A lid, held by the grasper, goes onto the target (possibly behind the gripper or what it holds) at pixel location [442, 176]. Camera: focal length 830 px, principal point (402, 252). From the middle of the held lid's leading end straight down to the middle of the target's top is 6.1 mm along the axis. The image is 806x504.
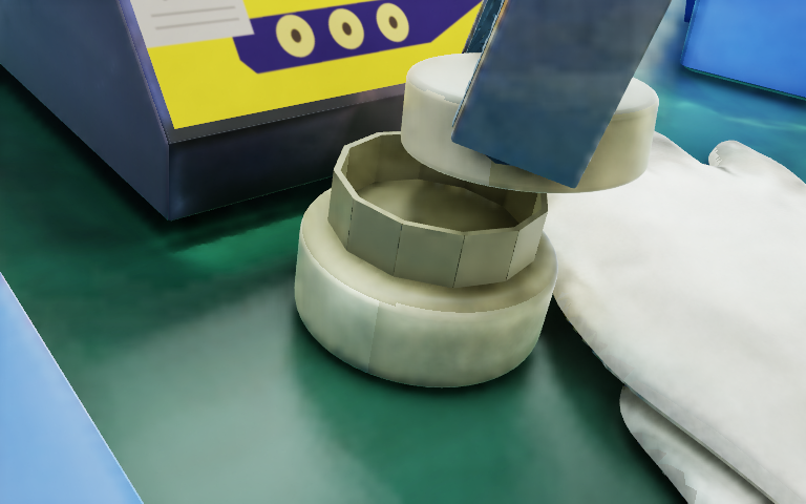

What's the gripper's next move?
Tilt the lid's rear end 6 degrees right and 7 degrees closer to the camera, pivoting on its lower end. Move the lid 15.2 mm left and 8.0 mm closer to the camera. Then push it straight on.

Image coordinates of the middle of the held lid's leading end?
(522, 150)

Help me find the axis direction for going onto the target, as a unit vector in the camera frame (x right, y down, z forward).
[-0.15, 0.83, 0.53]

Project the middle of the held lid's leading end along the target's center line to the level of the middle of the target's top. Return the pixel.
(515, 175)
